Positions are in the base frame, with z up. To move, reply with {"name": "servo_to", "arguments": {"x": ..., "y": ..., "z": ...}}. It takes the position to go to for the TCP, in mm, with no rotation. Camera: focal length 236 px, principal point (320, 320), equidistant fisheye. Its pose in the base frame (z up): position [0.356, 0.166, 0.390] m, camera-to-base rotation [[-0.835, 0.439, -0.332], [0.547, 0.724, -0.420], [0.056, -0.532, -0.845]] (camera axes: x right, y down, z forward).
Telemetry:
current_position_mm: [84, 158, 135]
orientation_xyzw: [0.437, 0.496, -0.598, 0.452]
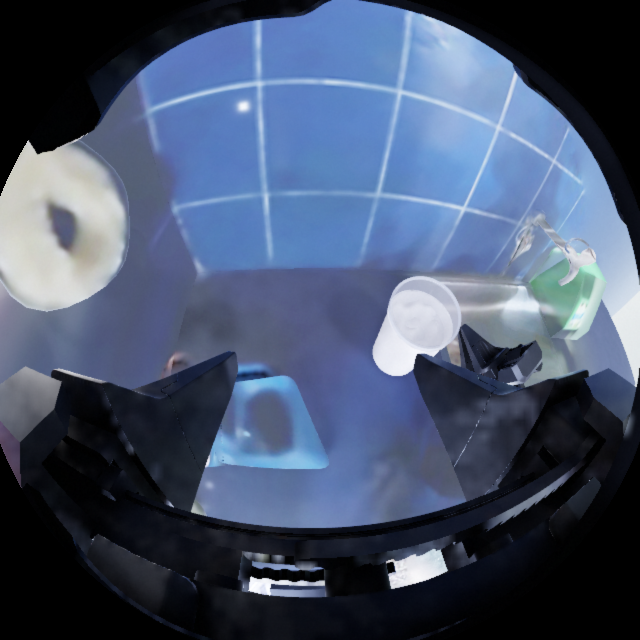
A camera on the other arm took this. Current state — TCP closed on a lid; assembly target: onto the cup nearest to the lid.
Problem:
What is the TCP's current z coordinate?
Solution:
135
